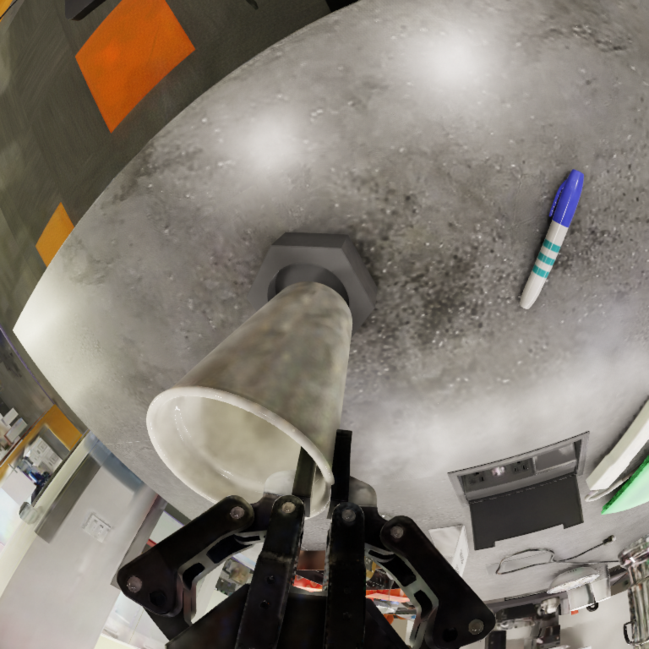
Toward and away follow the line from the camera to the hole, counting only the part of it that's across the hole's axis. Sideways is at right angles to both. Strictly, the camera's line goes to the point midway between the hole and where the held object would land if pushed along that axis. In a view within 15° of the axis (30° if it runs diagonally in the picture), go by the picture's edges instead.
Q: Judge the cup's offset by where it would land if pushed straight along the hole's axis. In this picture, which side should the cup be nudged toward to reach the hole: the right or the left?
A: It should be nudged toward the left.
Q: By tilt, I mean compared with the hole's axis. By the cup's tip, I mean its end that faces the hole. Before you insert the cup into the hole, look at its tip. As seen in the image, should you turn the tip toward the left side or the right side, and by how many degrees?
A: The left side, 2 degrees
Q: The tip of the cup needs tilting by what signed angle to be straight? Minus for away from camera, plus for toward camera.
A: +3°
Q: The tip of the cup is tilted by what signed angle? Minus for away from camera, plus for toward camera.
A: -3°
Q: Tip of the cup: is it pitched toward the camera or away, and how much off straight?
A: Away, 3°
